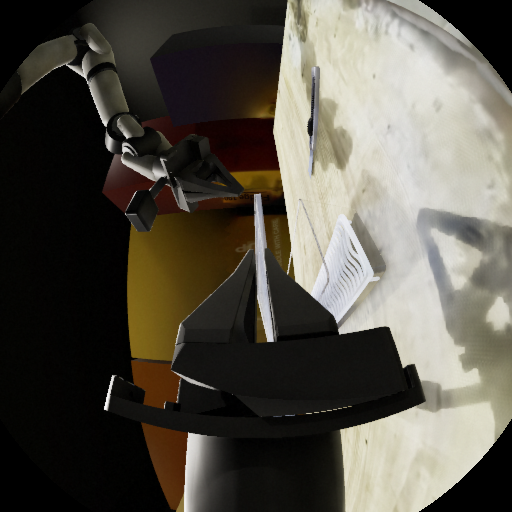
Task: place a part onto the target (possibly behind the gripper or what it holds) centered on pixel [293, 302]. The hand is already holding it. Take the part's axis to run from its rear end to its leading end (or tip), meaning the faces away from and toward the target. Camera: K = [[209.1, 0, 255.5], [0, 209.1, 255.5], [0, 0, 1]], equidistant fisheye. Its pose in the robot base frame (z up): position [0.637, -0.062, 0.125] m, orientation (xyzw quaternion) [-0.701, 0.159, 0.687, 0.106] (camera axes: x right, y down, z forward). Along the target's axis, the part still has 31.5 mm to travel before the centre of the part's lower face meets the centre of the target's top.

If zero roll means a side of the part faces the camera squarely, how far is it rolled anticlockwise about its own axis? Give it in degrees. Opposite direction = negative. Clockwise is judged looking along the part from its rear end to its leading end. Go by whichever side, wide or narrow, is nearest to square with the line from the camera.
+25

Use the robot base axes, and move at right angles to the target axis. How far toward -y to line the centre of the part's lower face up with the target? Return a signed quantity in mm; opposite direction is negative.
-6.8

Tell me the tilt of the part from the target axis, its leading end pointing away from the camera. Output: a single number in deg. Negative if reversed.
-6

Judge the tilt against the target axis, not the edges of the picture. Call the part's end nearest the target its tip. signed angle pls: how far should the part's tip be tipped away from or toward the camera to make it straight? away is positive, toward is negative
+6°

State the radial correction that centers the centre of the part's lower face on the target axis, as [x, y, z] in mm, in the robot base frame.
[-11.4, 6.8, 0.0]

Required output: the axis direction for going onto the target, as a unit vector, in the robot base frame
[0.00, 0.00, -1.00]

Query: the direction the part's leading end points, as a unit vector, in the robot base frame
[0.11, -0.02, -0.99]

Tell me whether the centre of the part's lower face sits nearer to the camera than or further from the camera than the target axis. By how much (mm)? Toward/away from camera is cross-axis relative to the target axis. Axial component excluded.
Can't tell exactly from this view: somewhere between 27.0 mm nearer and 3.0 mm further. A closer look or another angle would help.

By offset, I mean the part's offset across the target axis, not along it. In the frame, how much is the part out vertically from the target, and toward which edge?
5.2 mm, toward the bottom edge

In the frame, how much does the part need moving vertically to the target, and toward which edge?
5.2 mm, toward the top edge

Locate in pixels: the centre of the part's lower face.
(272, 308)

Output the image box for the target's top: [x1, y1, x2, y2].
[280, 195, 329, 358]

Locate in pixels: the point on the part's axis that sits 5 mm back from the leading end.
(268, 308)

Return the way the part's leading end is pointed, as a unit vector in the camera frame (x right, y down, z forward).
[0.99, -0.09, -0.08]

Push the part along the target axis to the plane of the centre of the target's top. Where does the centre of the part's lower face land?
(295, 305)
